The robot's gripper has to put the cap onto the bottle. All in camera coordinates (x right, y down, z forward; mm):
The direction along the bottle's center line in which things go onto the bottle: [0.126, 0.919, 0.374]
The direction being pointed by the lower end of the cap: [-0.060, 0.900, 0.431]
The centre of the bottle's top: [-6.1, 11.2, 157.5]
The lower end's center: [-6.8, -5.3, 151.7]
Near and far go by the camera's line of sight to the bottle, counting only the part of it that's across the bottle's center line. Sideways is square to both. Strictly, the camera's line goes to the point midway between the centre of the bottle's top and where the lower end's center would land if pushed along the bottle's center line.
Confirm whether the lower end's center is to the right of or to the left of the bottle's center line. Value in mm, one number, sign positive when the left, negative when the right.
-2
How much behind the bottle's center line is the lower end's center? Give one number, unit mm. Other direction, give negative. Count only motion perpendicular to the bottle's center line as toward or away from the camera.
1
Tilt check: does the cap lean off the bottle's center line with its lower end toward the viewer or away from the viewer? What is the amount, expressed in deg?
Away, 4.5°
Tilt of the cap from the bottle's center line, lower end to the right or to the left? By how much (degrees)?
Left, 10.3°
